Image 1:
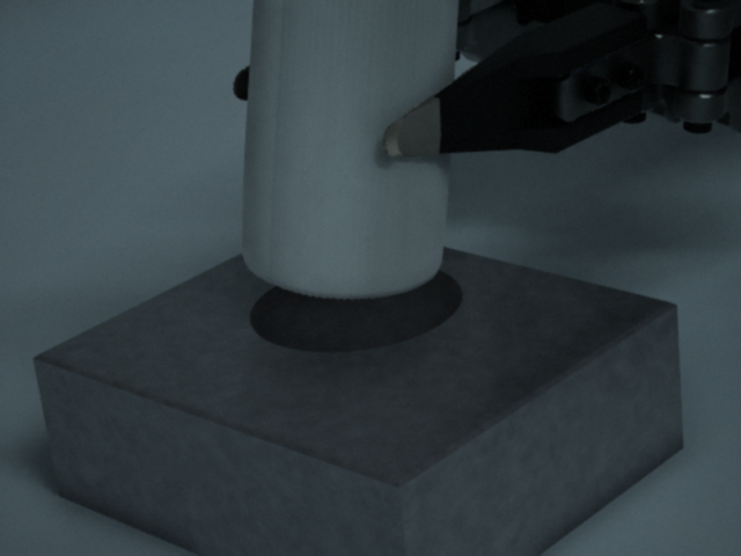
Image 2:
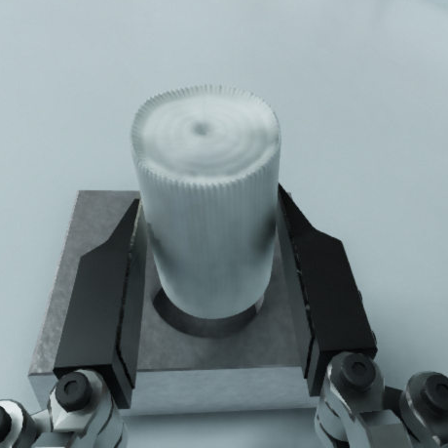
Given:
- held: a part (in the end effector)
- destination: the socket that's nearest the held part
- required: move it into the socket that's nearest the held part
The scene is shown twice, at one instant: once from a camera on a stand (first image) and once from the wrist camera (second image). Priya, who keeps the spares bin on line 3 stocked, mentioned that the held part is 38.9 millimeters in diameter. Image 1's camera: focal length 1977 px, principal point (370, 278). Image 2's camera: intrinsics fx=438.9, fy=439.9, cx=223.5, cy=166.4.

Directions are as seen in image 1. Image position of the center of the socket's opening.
(355, 304)
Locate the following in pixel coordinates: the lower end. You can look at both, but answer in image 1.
(342, 264)
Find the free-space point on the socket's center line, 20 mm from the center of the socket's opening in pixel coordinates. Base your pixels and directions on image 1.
(344, 207)
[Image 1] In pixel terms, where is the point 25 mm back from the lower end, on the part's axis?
(349, 140)
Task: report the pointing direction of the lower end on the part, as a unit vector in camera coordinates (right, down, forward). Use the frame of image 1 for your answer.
[-0.06, 0.92, 0.40]
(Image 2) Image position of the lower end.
(215, 267)
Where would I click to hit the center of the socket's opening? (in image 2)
(207, 282)
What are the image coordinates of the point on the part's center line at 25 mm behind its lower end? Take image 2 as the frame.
(211, 223)
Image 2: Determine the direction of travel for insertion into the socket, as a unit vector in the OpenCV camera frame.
[-0.08, 0.77, 0.63]
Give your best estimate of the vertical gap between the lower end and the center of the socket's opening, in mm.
8.0
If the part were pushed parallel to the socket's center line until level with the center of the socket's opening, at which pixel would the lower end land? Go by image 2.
(213, 282)
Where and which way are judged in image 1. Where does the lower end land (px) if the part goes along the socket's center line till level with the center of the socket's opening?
(346, 302)
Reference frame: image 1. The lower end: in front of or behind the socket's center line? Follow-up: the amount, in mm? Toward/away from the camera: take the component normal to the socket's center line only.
1.4 mm behind
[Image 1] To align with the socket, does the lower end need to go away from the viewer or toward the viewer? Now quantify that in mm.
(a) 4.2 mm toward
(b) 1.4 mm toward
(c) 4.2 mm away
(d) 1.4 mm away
b
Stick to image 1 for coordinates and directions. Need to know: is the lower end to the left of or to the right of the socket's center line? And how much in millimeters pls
1.7 mm left
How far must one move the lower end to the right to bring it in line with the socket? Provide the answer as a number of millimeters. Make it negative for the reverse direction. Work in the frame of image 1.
1.7
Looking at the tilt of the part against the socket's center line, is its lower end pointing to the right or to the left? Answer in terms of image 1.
Left
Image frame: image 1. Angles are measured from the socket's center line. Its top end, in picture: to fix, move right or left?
left
